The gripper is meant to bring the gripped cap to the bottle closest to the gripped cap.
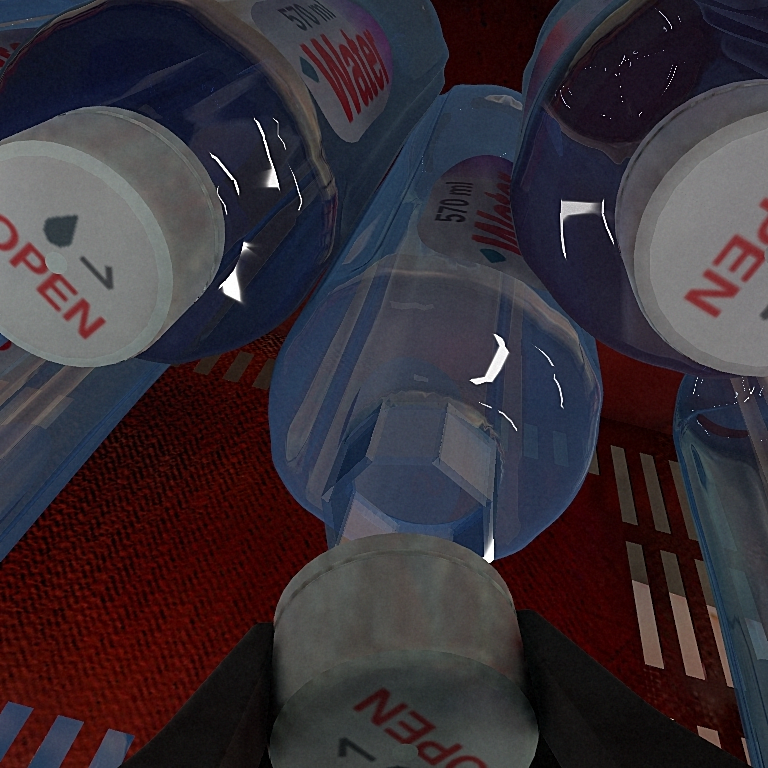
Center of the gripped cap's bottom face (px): x=394, y=626
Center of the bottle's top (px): x=407, y=528
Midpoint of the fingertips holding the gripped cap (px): x=396, y=653
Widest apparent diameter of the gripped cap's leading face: 240 px
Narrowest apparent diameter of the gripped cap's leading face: 178 px
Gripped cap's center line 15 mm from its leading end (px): x=402, y=718
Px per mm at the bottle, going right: 6.8
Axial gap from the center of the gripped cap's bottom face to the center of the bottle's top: 1.49 cm
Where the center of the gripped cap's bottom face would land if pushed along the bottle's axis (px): x=408, y=554
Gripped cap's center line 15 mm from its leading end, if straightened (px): x=376, y=717

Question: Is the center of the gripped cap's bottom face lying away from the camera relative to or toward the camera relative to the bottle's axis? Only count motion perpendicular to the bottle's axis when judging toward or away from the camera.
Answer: Away

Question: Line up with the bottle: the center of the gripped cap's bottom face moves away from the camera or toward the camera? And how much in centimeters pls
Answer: Toward, 0.47 cm
